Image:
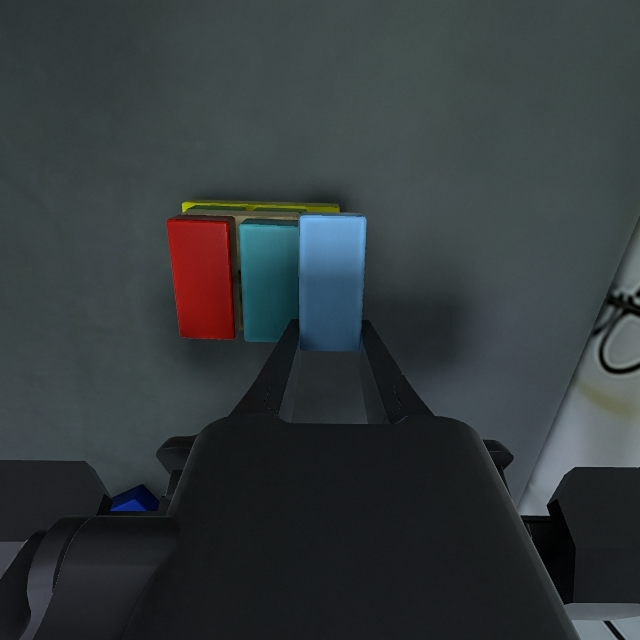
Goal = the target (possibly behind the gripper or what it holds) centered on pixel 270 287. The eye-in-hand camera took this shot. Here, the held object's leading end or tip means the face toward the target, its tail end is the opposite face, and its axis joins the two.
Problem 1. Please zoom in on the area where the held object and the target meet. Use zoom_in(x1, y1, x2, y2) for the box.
zoom_in(150, 60, 490, 400)
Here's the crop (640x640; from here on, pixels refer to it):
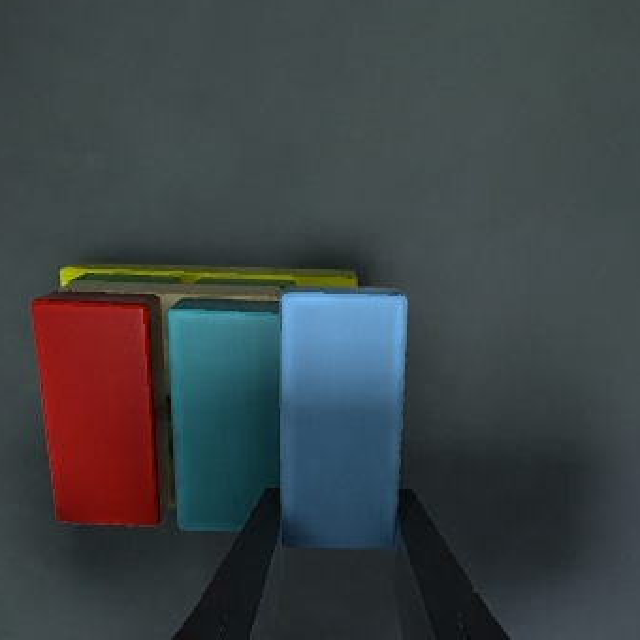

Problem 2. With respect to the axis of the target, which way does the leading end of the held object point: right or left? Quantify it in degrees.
Right, 1°

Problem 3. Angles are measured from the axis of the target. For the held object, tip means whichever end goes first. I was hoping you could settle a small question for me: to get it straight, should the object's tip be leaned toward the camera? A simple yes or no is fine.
Yes

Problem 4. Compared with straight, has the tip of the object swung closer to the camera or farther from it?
farther

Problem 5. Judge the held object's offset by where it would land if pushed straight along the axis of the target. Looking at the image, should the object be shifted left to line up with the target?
Yes

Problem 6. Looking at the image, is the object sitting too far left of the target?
No

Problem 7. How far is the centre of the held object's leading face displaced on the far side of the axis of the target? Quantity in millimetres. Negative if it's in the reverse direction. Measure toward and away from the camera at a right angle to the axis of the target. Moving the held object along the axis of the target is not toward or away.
-9.8

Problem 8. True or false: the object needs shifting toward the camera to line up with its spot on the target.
False
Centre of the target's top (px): (226, 429)
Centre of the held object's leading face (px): (339, 411)
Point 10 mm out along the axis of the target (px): (221, 443)
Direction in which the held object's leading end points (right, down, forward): [0.00, -0.33, 0.94]
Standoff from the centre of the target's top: 2.9 mm
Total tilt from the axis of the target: 4°
